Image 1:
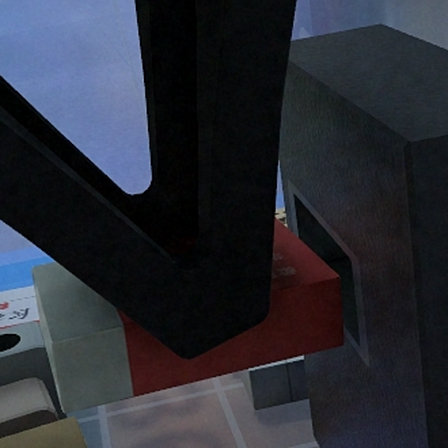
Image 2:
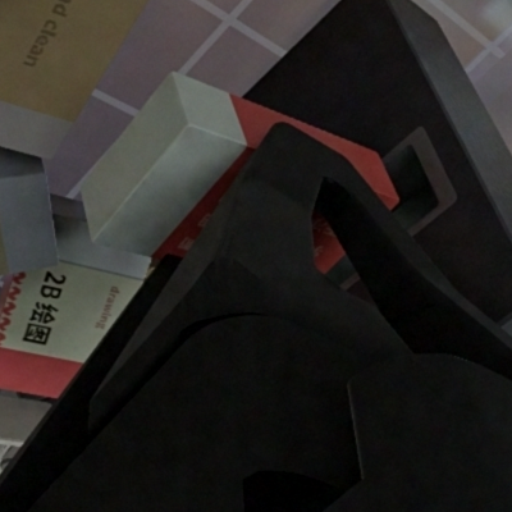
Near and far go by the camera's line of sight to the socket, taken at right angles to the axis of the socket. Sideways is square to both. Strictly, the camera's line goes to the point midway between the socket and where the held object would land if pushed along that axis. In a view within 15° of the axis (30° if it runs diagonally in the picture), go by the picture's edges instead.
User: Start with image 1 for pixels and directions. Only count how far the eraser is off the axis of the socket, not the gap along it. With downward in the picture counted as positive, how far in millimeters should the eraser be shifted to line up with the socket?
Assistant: -1.3 mm
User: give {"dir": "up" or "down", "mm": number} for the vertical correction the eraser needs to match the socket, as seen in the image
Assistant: {"dir": "up", "mm": 1.3}
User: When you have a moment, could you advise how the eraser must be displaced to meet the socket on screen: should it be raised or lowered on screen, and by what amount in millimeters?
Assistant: Raised, 1.3 mm
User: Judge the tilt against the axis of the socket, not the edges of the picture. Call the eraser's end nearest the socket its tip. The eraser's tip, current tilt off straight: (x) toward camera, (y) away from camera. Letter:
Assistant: y
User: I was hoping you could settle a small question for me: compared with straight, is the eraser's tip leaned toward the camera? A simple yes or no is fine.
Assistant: No
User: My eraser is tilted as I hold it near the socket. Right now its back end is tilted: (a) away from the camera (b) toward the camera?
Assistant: b
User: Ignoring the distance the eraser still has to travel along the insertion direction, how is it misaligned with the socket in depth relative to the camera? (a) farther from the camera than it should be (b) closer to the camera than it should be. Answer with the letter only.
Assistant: b
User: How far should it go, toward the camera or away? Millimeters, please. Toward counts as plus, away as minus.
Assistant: -2.0 mm
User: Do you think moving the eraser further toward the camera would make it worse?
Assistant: Yes
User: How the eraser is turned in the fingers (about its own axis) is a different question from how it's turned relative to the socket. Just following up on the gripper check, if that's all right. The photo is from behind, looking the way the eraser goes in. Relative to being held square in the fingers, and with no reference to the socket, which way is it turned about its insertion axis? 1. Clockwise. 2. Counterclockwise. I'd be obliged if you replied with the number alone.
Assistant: 1
